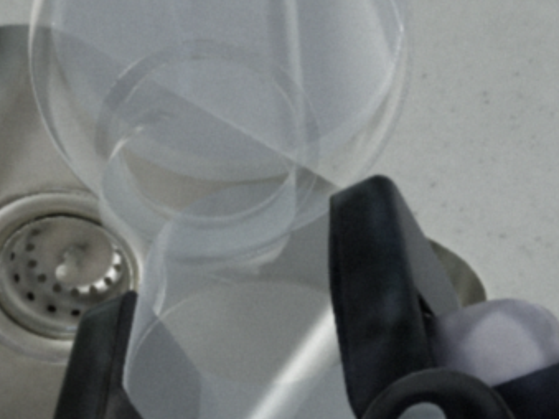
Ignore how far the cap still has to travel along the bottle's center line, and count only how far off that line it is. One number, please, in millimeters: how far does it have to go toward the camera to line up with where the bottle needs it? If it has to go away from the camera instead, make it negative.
+3 mm
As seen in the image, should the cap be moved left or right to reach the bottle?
Left
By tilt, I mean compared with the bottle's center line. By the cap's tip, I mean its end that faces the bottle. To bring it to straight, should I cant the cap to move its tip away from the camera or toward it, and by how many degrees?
Tip away from the camera, 6°
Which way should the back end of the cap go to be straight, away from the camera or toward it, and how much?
Toward the camera, 6 degrees.
